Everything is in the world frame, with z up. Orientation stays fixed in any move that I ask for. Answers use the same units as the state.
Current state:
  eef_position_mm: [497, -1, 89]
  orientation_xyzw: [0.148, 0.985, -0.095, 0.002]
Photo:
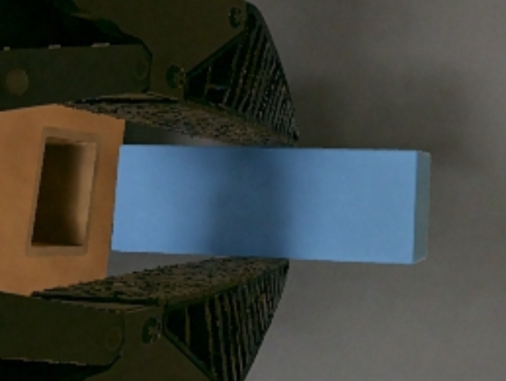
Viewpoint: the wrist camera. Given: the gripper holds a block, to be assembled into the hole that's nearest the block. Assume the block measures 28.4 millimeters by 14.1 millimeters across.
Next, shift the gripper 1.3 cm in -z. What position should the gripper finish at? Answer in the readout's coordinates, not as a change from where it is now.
[497, -1, 76]
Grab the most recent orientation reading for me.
[0.148, 0.985, -0.095, 0.002]
